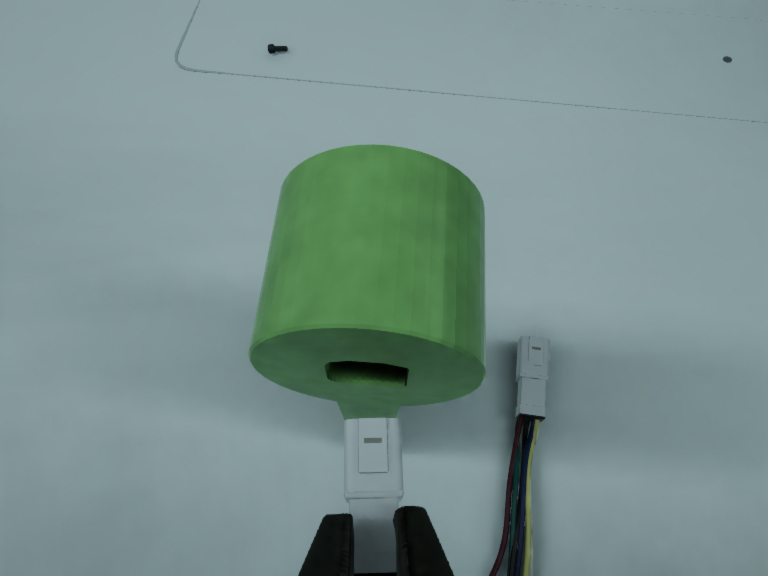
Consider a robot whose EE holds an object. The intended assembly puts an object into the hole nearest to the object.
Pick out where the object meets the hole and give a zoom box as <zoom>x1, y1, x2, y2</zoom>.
<zoom>240, 296, 520, 576</zoom>
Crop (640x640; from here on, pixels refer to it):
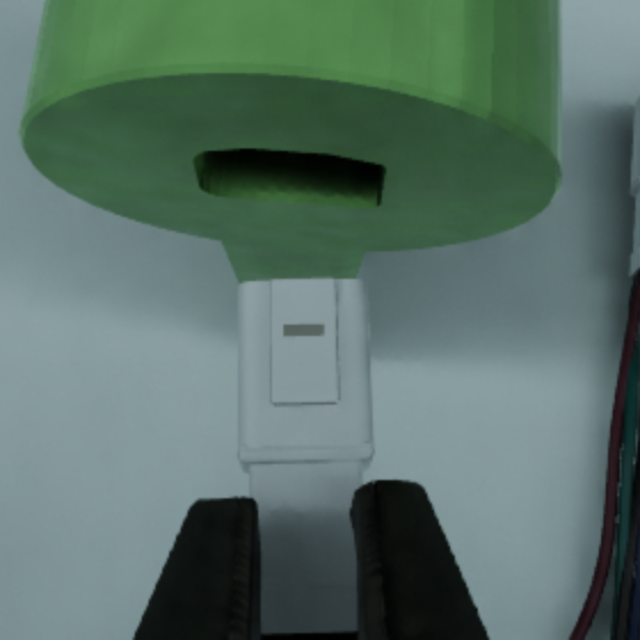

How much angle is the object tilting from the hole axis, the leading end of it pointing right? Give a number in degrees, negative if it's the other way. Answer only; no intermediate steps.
-3

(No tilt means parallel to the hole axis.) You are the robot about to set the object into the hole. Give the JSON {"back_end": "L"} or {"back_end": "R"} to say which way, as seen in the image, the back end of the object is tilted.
{"back_end": "R"}

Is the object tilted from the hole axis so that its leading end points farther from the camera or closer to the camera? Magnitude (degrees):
0 deg

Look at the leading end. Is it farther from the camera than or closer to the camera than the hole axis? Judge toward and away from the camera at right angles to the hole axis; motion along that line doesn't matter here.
farther

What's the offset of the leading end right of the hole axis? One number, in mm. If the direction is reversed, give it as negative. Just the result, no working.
2

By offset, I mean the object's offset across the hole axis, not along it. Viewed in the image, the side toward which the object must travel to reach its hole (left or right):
Left

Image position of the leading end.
(303, 287)

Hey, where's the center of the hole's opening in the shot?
(289, 178)

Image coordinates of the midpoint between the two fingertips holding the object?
(307, 539)

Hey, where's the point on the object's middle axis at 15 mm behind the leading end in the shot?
(299, 475)

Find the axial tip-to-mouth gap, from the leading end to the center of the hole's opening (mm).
9

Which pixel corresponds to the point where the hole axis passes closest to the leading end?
(280, 276)

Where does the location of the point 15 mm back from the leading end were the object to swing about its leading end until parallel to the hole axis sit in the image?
(287, 474)

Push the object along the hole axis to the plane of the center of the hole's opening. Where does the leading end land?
(311, 190)
